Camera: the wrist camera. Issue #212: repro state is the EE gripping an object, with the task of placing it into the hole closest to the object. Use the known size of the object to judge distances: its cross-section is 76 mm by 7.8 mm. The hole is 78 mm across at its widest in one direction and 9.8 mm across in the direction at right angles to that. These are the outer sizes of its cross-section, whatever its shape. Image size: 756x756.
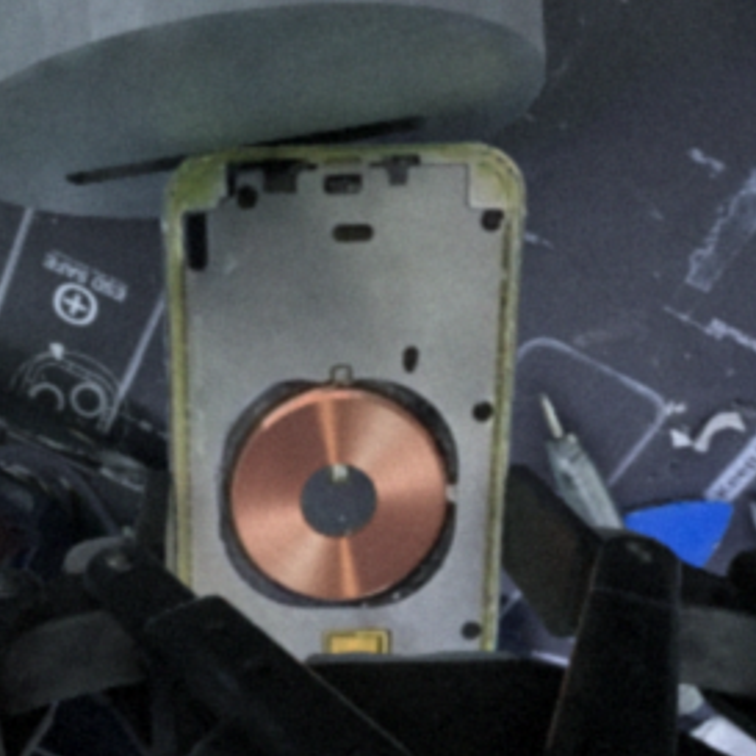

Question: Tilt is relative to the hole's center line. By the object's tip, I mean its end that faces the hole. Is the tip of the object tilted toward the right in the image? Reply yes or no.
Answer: yes
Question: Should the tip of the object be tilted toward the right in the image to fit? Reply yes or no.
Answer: no
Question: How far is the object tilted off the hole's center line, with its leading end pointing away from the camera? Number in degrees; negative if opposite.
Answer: -5
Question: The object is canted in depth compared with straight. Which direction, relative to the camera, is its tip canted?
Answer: Toward the camera
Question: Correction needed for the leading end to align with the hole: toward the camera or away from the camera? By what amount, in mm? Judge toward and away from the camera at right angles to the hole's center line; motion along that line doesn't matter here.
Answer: away, 2.8 mm
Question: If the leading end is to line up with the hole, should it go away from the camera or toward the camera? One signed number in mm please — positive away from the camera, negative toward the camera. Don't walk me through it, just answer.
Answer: 2.8
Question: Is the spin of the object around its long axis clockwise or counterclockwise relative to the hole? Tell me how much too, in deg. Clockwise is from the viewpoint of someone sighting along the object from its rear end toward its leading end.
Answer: clockwise, 9°
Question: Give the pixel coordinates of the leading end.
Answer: [343, 146]
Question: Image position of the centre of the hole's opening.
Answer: [238, 152]
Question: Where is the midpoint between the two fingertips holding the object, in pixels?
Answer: [327, 487]
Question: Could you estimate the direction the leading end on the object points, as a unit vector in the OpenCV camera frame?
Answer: [-0.02, -0.98, -0.20]
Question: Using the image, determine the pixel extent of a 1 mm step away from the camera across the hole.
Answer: 1.4
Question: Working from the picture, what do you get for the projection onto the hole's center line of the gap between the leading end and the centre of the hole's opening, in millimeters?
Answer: 2.7 mm
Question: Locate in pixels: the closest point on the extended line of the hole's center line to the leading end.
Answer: [239, 165]
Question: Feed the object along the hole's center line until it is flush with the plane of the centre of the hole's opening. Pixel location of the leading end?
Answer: [342, 132]
